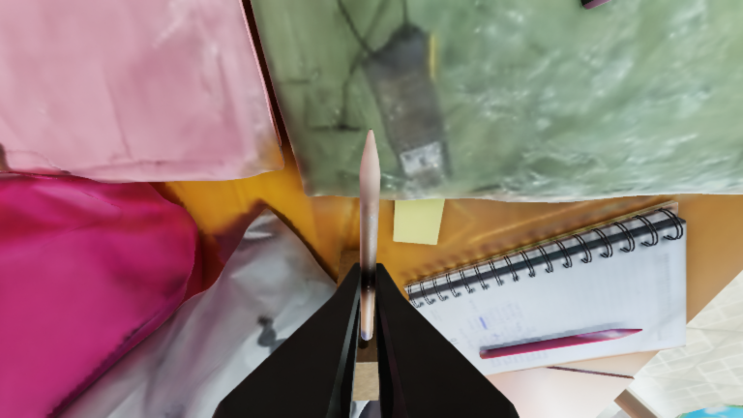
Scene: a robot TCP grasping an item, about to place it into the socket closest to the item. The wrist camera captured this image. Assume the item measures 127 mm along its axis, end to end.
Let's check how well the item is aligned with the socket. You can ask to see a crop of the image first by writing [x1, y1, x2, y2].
[340, 280, 440, 380]
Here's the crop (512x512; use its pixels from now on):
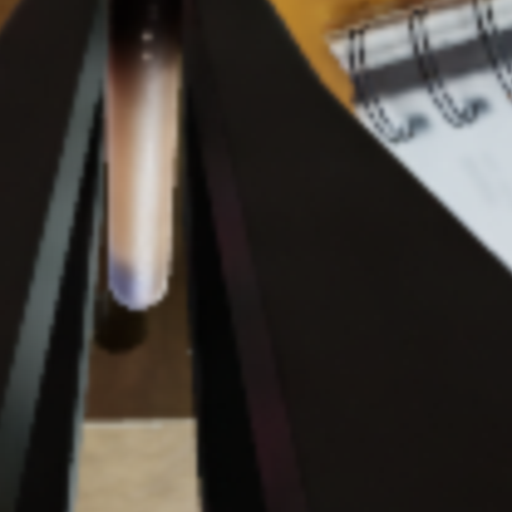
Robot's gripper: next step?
Tilt the item's back end 6 deg away from the camera, pivoting on its leading end. Shift the item 2 mm left and 3 mm towards the camera. Then guide it straight in.
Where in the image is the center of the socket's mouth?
(118, 319)
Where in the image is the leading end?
(138, 284)
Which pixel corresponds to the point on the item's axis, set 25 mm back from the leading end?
(140, 171)
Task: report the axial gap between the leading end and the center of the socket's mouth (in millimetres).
3
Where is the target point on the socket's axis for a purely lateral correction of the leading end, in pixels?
(118, 305)
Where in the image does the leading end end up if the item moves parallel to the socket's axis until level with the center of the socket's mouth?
(137, 298)
